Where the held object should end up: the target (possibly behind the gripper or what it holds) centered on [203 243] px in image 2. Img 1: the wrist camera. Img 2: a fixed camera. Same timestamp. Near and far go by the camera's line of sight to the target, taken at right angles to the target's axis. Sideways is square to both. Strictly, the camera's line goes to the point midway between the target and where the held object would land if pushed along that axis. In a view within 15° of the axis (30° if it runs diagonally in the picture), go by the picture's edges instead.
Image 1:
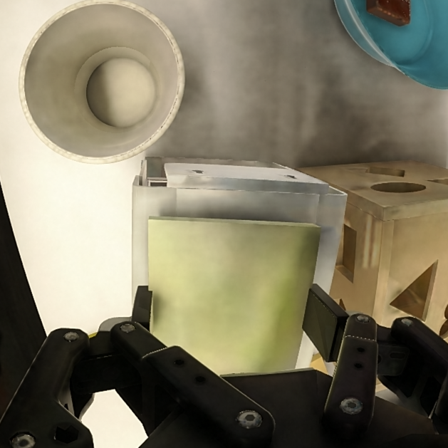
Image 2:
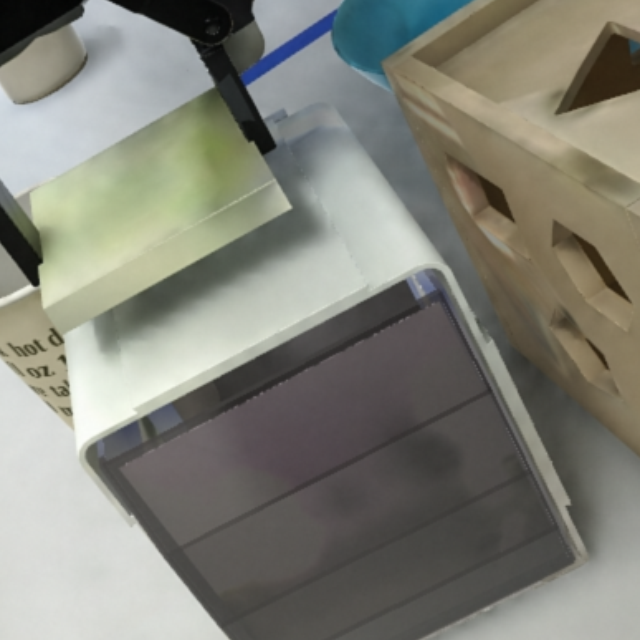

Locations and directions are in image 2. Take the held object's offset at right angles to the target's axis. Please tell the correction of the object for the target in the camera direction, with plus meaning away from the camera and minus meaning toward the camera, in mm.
-5.5 mm
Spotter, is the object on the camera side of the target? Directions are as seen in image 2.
No
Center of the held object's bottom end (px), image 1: [228, 299]
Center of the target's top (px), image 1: [237, 292]
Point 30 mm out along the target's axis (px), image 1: [251, 323]
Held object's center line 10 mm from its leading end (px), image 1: [232, 309]
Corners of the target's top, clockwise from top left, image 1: [167, 175], [322, 183], [284, 375], [160, 380]
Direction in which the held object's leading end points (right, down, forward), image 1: [0.00, -0.29, 0.96]
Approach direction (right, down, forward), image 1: [-0.02, -0.31, 0.95]
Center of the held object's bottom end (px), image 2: [155, 212]
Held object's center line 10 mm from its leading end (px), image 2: [139, 187]
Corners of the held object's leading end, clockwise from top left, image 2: [45, 215], [232, 105], [292, 208], [62, 340]
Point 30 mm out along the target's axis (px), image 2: [158, 170]
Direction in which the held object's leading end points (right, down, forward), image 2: [0.48, 0.74, 0.48]
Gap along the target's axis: 15.7 mm
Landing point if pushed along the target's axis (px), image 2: [178, 249]
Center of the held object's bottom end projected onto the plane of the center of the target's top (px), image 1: [222, 285]
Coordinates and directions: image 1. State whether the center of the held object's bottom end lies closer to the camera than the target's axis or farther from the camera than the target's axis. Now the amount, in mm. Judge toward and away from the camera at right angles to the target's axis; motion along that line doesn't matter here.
Closer, 7.8 mm
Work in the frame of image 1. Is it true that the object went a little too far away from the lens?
No
